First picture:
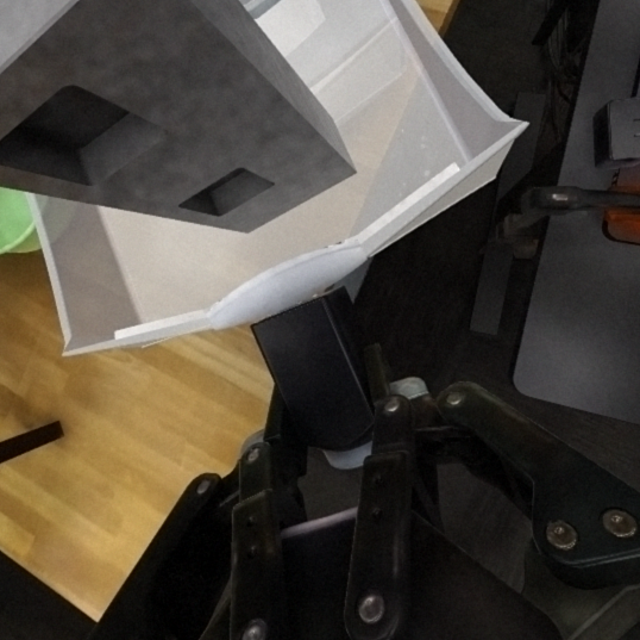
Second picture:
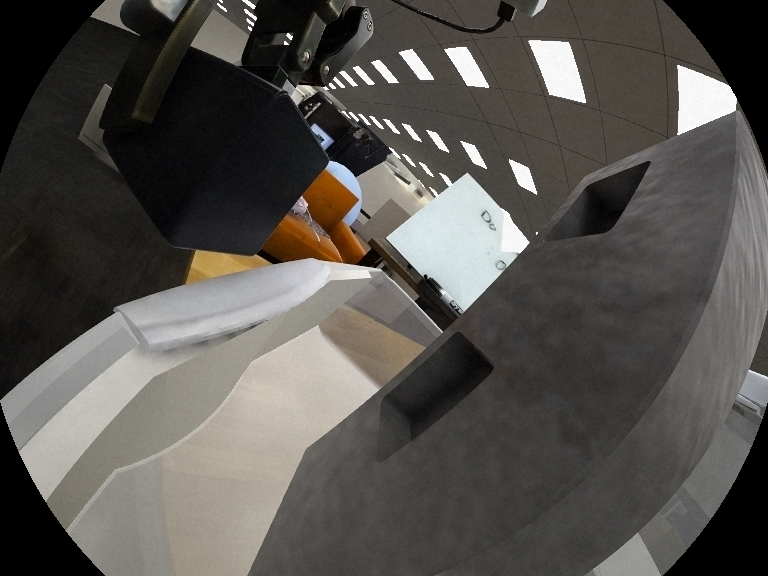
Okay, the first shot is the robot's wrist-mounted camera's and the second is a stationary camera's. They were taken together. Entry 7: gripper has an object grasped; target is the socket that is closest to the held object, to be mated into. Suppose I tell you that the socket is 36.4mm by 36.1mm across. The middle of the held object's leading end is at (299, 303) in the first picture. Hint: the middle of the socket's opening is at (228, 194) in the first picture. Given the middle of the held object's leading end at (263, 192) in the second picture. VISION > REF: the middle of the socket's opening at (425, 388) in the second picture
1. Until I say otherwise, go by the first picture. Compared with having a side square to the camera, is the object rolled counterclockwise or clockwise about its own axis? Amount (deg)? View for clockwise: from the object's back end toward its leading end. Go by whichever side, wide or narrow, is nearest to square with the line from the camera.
Counterclockwise, 21°
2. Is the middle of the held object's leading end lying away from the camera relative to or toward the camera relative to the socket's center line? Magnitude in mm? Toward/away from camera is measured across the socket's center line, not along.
Toward, 13.3 mm
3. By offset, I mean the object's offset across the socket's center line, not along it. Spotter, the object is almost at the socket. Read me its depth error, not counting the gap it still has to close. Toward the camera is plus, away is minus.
+13.3 mm
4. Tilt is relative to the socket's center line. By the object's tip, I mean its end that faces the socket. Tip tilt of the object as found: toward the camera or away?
As found, the tip is tilted 6° toward the camera.
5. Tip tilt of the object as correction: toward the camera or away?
As correction, the tip should be tilted 6° away from the camera.
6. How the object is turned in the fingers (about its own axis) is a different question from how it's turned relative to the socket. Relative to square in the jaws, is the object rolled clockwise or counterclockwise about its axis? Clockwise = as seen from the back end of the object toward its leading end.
Counterclockwise
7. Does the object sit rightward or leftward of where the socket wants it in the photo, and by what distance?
Rightward, 10.4 mm
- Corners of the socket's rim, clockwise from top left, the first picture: (175, 206), (240, 166), (276, 184), (220, 217)
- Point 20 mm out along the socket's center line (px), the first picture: (244, 232)
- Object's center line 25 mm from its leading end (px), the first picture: (321, 357)
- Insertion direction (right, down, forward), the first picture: [-0.39, -0.91, 0.12]
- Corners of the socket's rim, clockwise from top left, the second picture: (380, 399), (458, 329), (497, 367), (375, 466)
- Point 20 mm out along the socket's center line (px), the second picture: (374, 339)
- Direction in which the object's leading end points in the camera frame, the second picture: [0.76, 0.65, -0.02]
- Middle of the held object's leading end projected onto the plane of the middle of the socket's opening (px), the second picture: (459, 392)
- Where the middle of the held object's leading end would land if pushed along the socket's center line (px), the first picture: (245, 175)
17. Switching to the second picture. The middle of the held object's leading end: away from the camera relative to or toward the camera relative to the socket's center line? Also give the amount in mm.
Toward, 16.1 mm
